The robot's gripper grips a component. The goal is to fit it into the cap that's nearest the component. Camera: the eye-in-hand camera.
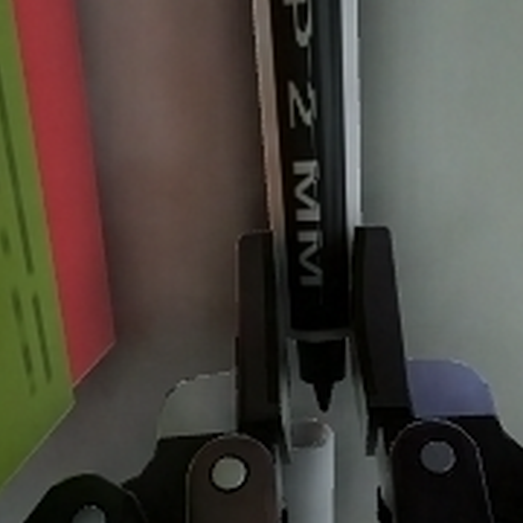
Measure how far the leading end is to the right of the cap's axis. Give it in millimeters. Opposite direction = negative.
+6.5
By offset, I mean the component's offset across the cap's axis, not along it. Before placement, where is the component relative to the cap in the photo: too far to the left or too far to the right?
It's too far to the right.
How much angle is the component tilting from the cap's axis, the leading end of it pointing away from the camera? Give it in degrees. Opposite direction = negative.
0
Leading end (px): [324, 409]
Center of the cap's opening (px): [295, 433]
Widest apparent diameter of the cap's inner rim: 54 px
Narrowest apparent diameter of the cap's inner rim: 26 px
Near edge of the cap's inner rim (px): [295, 446]
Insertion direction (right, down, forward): [0.04, 0.93, 0.37]
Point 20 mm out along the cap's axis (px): [291, 348]
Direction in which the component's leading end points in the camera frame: [0.05, 0.93, 0.37]
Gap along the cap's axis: 6.6 mm
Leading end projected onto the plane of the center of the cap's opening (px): [325, 436]
